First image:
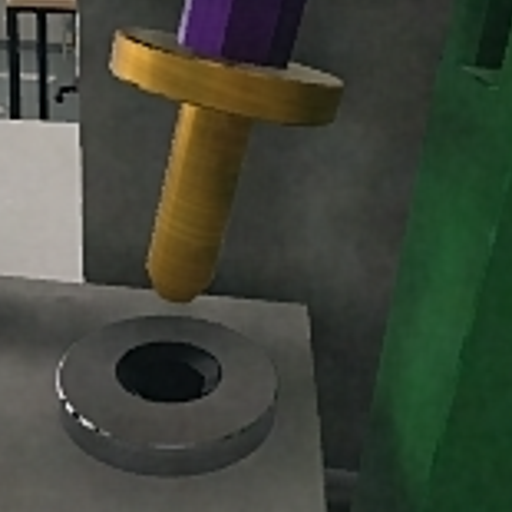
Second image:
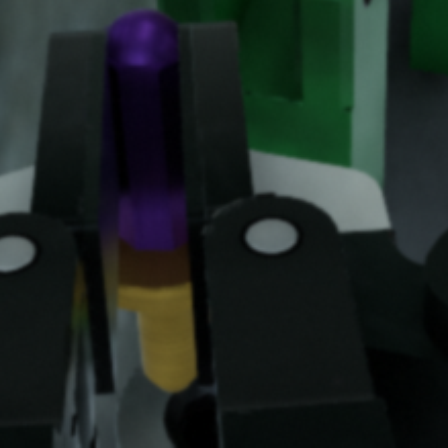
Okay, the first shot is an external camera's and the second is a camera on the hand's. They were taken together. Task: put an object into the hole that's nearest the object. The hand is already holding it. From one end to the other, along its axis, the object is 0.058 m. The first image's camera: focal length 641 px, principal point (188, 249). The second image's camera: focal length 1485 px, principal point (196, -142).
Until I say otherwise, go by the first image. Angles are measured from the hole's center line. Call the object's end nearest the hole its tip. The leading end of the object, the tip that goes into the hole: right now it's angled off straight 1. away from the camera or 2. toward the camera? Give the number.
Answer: 2
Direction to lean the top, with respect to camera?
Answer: Toward the camera.
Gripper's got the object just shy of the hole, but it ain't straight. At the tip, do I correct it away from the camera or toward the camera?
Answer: Away
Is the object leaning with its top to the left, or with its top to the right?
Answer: Top to the right
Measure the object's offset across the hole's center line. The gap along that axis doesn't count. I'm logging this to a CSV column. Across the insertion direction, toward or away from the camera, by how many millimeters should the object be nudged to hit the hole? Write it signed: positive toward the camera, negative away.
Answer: 4.5
